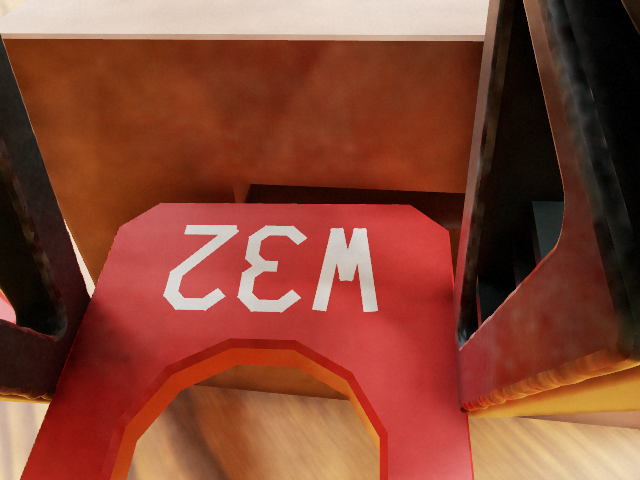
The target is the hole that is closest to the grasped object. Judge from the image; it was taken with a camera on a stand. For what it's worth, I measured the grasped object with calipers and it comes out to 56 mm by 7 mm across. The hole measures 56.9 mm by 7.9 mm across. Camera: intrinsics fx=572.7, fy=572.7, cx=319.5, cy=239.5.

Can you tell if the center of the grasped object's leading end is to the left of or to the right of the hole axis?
left
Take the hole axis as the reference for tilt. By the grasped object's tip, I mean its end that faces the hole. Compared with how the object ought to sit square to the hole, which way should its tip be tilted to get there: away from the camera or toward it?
Away from the camera
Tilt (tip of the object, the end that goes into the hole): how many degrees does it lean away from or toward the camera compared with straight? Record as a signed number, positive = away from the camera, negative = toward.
-7°
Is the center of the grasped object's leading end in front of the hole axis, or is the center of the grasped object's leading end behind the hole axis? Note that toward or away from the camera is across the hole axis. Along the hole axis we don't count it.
behind
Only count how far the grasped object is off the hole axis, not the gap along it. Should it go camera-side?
Yes.
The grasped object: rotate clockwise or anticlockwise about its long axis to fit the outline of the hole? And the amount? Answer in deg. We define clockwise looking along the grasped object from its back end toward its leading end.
1° anticlockwise
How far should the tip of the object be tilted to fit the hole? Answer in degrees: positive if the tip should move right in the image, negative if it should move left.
+6°
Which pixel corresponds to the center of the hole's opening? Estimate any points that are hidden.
[389, 207]
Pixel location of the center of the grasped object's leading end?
[285, 216]
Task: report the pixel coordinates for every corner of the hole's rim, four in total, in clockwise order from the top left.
[232, 183], [561, 197], [551, 233], [238, 216]
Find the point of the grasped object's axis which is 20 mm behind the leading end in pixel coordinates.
[271, 310]
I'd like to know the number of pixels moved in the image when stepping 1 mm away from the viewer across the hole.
4.4
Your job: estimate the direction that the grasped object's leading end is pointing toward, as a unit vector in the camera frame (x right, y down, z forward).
[0.07, -0.76, 0.64]
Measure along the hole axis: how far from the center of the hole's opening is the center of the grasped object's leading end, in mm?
3.6 mm
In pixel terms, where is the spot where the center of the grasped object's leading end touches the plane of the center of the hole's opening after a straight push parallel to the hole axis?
[289, 203]
